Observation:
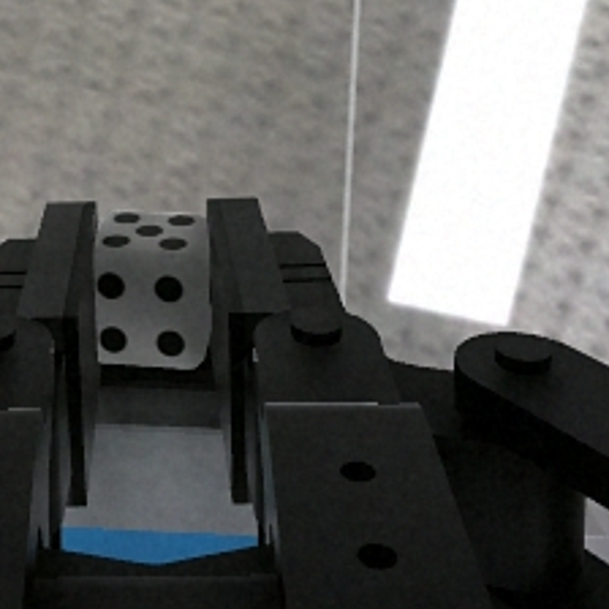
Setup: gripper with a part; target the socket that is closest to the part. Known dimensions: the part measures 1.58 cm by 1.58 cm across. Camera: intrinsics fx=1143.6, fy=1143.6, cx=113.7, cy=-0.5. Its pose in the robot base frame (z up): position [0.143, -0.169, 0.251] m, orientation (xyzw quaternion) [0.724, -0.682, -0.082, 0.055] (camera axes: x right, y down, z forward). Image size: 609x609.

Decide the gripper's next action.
Tilt the part's tail end 3° right, pivoting on its leading end. Roll it 9° counterclockwise, as seen from its tail end. Move the part 7.7 mm farther from the camera. Then push it straight in.
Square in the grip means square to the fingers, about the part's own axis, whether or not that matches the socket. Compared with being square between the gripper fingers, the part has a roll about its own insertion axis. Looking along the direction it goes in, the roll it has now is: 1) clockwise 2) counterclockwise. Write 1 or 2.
1
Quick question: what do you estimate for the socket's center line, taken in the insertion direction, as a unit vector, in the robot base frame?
[-1.00, -0.04, 0.00]
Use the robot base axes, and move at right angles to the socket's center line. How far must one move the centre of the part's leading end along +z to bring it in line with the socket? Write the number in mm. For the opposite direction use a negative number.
-7.7
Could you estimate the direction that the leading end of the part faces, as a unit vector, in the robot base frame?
[-1.00, -0.09, -0.01]
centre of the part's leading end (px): [152, 341]
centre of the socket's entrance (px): [165, 343]
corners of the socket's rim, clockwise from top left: [96, 307], [234, 313], [242, 385], [87, 378]
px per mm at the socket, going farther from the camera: 3.5
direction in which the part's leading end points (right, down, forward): [0.04, 0.98, 0.21]
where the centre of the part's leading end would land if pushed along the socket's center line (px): [152, 371]
